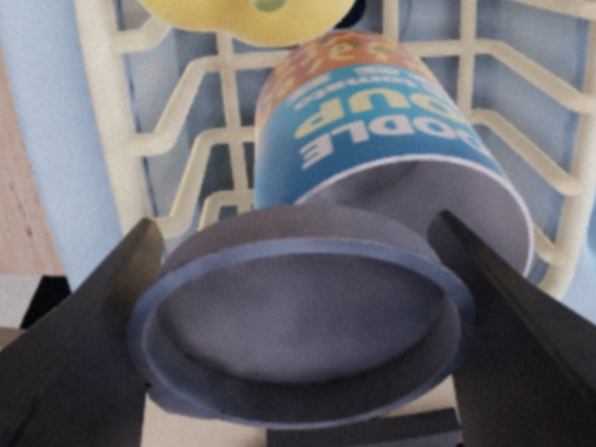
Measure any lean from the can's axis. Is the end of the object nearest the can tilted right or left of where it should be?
right

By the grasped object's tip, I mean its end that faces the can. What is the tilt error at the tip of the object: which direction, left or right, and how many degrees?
Right, 3°

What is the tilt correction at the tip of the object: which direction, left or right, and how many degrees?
Left, 3°

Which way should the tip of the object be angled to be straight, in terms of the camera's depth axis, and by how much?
Away from the camera, 8°

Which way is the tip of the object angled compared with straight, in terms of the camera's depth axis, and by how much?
Toward the camera, 8°

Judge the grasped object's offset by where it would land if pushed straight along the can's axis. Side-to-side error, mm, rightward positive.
-21.2 mm

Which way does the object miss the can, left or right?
left

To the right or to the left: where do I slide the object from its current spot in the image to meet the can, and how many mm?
To the right, 21.2 mm
